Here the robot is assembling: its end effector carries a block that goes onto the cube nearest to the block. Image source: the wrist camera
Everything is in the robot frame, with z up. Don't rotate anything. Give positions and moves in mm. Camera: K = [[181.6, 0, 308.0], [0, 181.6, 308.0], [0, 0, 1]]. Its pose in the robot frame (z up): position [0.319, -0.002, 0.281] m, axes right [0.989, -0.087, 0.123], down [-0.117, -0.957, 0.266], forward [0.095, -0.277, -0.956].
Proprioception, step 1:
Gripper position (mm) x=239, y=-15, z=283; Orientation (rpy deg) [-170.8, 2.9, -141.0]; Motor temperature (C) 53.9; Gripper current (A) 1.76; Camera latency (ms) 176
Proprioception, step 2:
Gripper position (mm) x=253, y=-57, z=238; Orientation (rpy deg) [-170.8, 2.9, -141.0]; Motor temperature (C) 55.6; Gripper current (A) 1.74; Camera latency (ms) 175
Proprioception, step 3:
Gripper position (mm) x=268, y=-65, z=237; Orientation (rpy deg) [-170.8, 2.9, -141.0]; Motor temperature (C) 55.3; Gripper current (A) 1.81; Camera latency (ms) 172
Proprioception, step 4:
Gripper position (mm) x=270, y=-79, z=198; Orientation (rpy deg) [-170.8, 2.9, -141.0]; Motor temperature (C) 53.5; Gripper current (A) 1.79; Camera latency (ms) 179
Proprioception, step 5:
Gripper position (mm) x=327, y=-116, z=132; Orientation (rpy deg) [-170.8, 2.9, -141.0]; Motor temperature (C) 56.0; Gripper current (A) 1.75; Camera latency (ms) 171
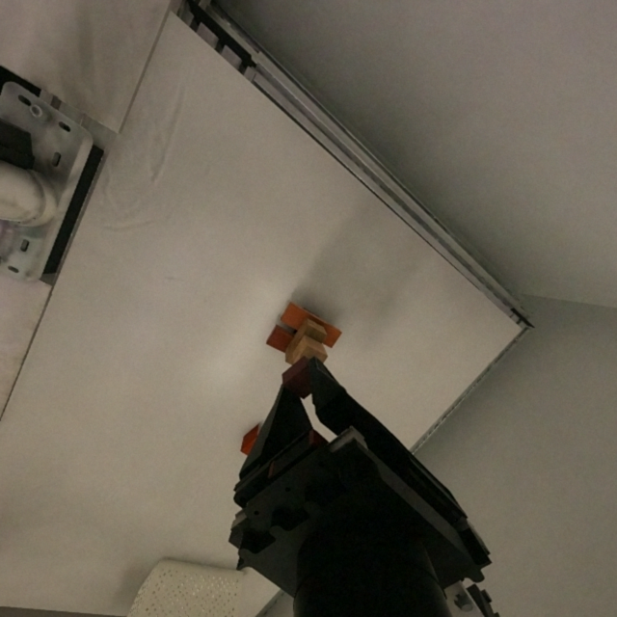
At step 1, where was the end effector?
x=239, y=-15, z=283

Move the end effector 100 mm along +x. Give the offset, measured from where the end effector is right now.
x=100, y=0, z=0

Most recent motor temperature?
56.0 C
